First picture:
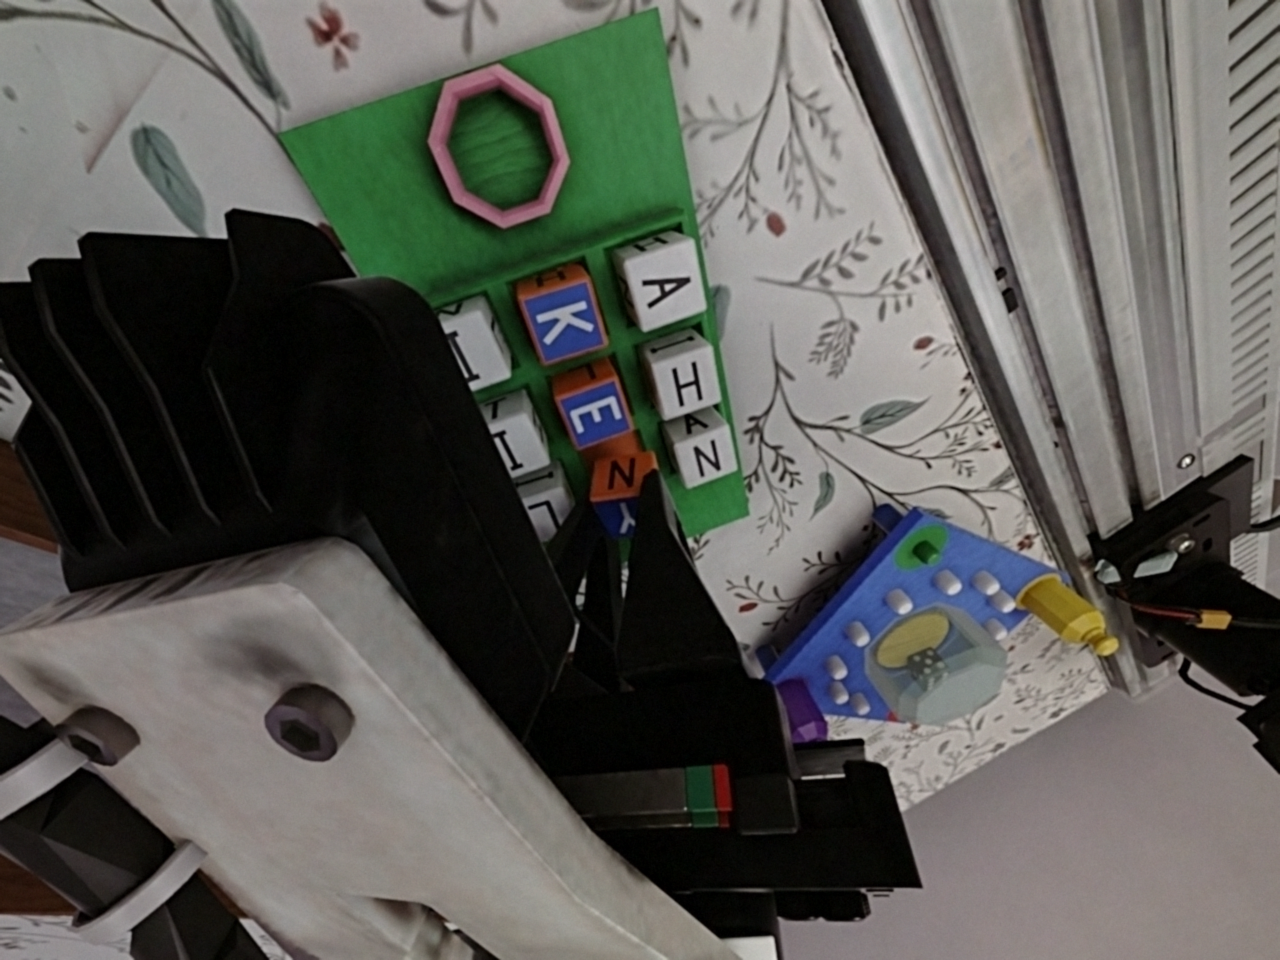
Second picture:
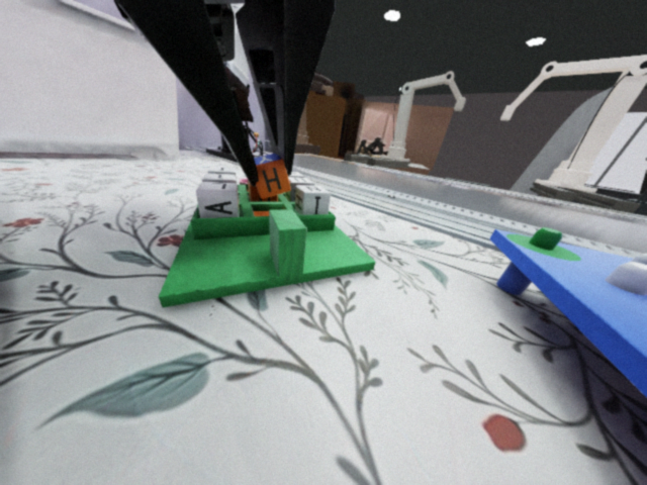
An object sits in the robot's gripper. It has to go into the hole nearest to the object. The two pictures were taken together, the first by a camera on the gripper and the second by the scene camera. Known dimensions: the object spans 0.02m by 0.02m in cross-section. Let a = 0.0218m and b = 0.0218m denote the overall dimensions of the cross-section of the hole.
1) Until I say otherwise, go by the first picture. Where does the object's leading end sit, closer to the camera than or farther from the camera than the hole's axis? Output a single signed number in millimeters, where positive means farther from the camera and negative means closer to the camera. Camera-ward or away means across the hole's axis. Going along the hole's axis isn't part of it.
-3.0

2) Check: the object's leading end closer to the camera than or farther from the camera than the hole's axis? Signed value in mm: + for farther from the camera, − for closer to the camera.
-3.0

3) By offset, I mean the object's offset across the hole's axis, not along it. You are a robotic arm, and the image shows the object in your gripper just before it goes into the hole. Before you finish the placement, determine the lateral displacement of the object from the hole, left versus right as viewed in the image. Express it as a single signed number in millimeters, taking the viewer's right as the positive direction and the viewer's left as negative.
+3.4 mm

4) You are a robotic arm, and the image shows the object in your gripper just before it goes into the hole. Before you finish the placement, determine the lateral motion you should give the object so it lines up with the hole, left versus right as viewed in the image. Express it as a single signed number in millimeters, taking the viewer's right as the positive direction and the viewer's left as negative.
-3.4 mm

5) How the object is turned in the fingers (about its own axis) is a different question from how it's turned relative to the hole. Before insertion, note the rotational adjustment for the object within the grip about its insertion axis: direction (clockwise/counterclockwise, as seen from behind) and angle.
Counterclockwise, 7.9°

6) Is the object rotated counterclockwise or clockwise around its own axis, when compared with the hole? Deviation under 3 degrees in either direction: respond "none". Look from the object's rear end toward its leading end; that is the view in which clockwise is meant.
none

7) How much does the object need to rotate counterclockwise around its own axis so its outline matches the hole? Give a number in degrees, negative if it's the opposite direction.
+2.1

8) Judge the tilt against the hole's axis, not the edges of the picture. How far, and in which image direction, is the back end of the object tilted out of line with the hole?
17.6° to the left

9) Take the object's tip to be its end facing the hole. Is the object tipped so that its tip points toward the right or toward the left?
Its tip points toward the right.

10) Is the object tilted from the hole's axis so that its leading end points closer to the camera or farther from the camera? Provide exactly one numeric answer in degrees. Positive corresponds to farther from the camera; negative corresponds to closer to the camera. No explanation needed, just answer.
-5.2

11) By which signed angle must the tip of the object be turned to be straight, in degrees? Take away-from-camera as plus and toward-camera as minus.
+5.2°
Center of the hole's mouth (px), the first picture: (617, 466)
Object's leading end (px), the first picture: (631, 475)
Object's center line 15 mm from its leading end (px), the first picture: (628, 506)
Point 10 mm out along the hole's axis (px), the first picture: (622, 481)
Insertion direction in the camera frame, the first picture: [-0.23, -0.53, 0.82]
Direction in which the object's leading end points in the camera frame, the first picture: [0.04, -0.68, 0.73]
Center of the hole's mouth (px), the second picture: (270, 209)
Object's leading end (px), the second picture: (274, 189)
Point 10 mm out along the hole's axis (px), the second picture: (269, 195)
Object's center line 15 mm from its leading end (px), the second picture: (267, 167)
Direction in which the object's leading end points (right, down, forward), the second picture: [0.13, 0.76, 0.63]
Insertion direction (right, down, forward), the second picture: [-0.12, 0.88, 0.47]
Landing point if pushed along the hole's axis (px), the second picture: (274, 207)
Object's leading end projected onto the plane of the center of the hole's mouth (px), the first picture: (623, 457)

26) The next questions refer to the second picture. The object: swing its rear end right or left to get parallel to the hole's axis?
Right

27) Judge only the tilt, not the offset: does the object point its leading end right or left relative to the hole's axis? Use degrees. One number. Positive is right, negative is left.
+16.3

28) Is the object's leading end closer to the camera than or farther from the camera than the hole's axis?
Farther
